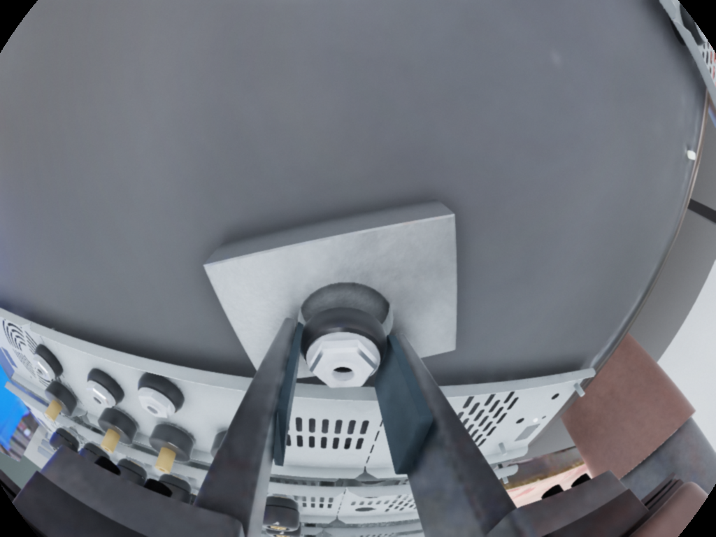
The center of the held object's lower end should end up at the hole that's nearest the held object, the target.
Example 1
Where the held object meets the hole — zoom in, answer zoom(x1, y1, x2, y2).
zoom(250, 210, 440, 400)
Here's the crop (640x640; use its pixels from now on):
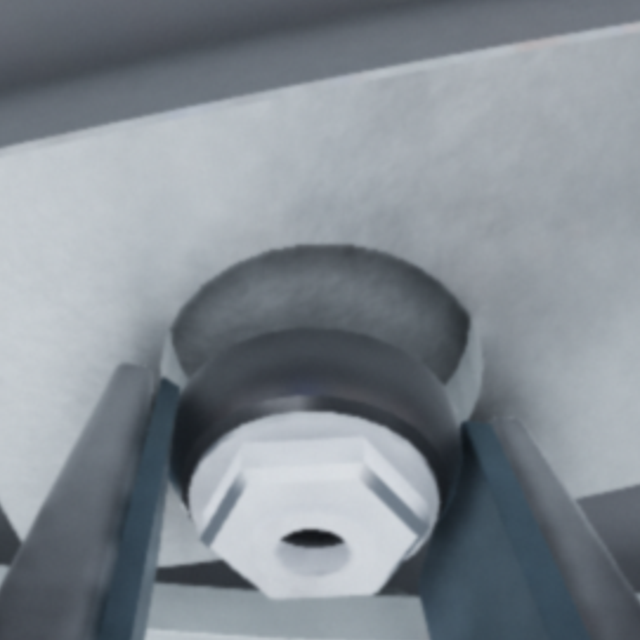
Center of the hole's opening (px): (322, 382)
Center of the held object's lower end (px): (315, 442)
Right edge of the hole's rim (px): (483, 375)
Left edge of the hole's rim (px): (161, 385)
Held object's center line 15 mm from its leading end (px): (312, 553)
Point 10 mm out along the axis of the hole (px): (324, 447)
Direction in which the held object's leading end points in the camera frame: [-0.02, -0.49, 0.87]
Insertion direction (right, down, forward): [-0.06, -0.47, 0.88]
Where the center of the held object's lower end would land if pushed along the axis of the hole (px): (314, 416)
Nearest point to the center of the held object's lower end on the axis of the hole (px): (323, 407)
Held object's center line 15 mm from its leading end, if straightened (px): (318, 550)
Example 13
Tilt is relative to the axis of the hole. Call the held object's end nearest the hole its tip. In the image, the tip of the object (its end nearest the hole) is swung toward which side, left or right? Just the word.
right
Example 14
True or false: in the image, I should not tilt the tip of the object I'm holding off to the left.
False
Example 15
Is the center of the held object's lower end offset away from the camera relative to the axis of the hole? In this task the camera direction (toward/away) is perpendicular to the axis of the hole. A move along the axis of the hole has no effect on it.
Yes
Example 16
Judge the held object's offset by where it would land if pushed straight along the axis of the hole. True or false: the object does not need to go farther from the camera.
True
